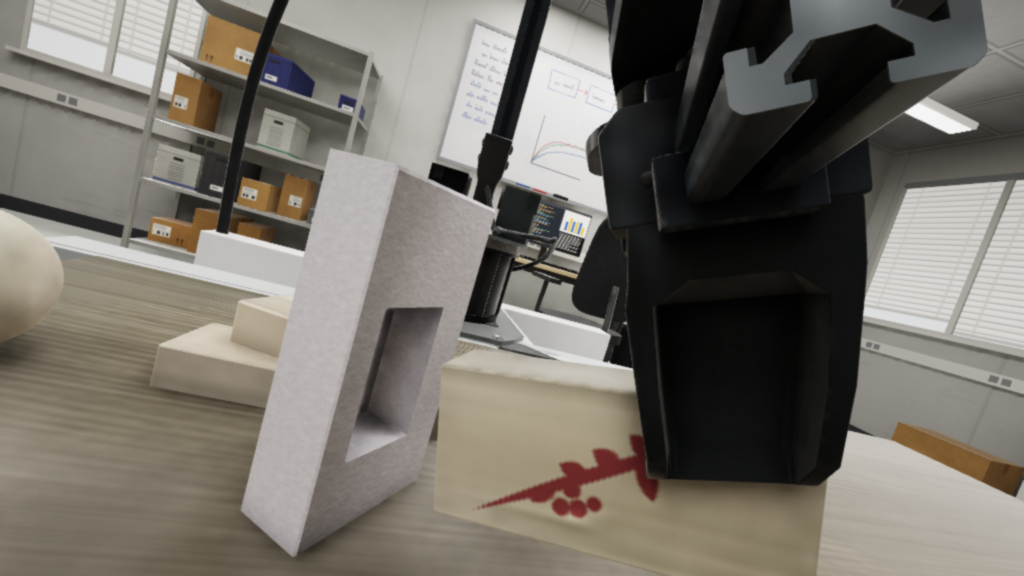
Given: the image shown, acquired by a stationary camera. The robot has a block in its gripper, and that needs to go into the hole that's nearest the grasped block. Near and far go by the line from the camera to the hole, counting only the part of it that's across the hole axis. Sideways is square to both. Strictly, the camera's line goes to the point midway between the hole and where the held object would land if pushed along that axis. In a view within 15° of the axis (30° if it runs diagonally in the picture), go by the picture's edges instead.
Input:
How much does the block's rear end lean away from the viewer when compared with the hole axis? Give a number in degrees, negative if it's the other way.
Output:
0
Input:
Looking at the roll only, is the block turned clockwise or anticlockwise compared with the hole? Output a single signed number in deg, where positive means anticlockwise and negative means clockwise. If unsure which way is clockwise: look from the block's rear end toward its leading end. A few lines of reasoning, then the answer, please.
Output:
Across its leading end, its midline runs from (449, 493) to (457, 355)
Matched to the hole, that would run from (448, 494) to (459, 354)
So it's rolled about 3° anticlockwise
So: 3
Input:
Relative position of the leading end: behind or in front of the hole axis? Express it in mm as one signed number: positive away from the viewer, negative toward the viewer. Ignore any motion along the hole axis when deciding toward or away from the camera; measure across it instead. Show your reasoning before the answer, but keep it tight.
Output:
Leading end at (453, 424), hole at (398, 379)
Gap along the axis ≈ 18.3 mm
Pushed straight in, it lands at (387, 388)
Its miss has a component of 3.8 px toward the viewer
Scale that way ≈ 2.47 px/mm
Offset = 3.8 / 2.47 = 1.5 mm
So: -1.5
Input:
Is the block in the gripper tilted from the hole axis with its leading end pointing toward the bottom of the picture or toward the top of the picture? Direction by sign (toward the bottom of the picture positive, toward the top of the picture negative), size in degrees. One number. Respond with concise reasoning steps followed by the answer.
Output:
Leading end at (453, 424)
50 mm back along its center line: (725, 479)
If it were straight, that would be at (714, 567)
The difference has a component of 85.0 px toward the top of the picture
At about 6.62 px/mm, that's 85.0 / 6.62 = 12.8 mm
Its rear end leans asin(12.8 / 50) = 15° that way, so its leading end points toward the bottom of the picture
So: 15
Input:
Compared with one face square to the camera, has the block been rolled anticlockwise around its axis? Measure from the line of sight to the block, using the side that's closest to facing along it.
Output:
yes
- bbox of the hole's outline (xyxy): [344, 307, 443, 463]
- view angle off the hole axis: 57°
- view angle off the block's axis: 67°
